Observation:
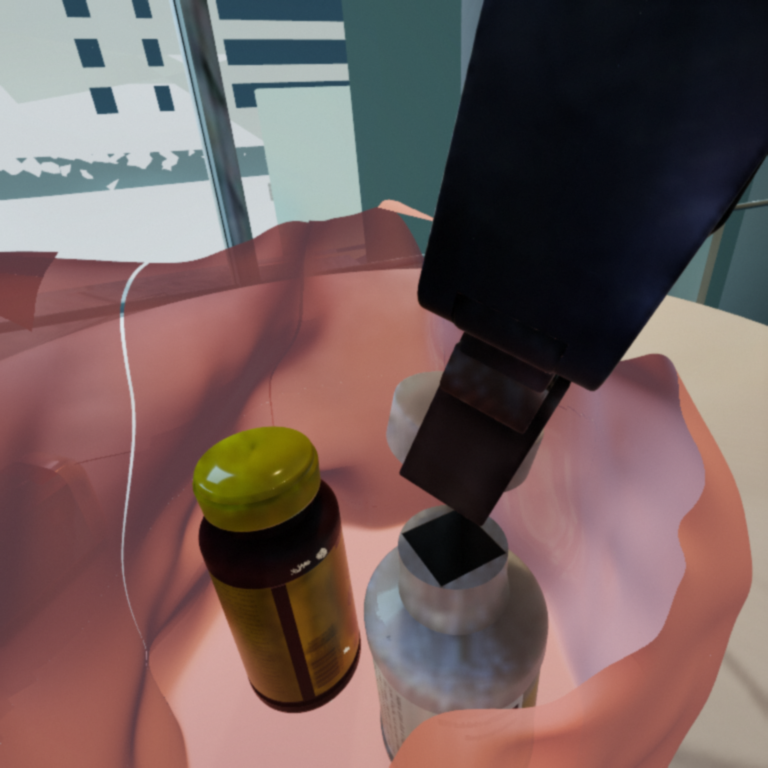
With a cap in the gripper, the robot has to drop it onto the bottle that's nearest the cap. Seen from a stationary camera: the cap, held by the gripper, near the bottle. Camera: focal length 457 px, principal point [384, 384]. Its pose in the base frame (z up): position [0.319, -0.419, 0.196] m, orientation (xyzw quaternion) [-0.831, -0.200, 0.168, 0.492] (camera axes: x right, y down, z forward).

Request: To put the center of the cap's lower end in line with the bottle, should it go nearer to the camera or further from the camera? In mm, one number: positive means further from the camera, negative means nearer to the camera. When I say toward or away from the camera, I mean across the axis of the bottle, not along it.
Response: -8.8
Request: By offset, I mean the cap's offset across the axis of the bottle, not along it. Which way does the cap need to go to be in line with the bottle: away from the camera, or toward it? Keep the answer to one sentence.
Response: It needs to go toward the camera.
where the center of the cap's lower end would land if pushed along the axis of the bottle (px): [458, 520]
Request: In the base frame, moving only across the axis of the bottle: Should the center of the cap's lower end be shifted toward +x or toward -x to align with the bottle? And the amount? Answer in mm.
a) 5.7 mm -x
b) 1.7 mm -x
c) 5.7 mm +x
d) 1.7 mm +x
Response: d
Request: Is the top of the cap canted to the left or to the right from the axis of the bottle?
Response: right
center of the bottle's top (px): [452, 542]
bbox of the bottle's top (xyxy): [397, 504, 508, 589]
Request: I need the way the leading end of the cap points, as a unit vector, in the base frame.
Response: [-0.22, -0.11, -0.97]
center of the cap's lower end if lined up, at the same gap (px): [450, 464]
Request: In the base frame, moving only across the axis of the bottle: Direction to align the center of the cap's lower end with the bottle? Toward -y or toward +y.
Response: -y
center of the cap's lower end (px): [457, 444]
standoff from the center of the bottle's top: 27.3 mm
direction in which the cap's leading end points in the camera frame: [-0.16, 0.87, 0.46]
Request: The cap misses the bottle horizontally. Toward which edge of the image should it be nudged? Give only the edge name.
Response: left
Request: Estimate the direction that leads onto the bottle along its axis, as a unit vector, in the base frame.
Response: [0.00, 0.00, -1.00]
